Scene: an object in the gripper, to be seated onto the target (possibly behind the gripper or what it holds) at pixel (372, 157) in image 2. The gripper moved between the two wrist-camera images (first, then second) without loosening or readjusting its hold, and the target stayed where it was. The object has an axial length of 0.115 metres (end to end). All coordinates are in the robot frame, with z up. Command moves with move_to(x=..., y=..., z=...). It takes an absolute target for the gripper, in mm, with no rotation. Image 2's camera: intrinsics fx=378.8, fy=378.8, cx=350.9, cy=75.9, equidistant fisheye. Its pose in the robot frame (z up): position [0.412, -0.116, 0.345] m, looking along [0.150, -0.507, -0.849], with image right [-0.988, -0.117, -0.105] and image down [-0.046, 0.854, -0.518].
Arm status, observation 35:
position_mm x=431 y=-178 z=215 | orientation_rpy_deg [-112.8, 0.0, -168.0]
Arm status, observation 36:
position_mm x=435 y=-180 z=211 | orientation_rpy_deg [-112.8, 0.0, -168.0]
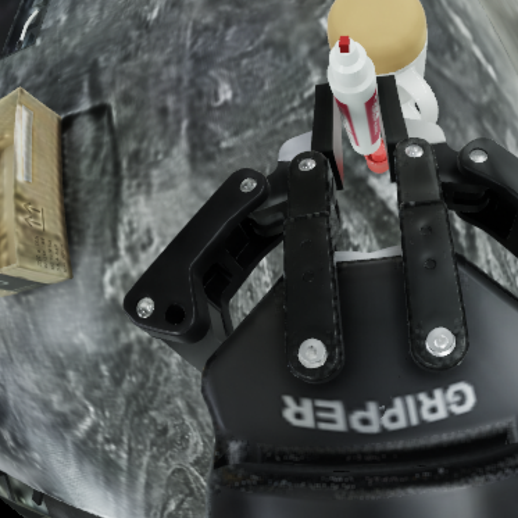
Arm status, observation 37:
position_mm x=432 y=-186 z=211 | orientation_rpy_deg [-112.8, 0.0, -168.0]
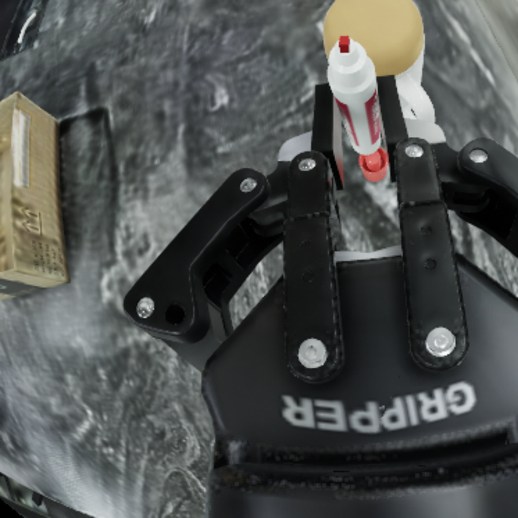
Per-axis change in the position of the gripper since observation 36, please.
x=-3 y=-6 z=0
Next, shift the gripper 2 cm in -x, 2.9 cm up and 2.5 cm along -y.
move_to(x=412, y=-211, z=240)
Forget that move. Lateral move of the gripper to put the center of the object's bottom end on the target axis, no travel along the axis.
move_to(x=429, y=-184, z=211)
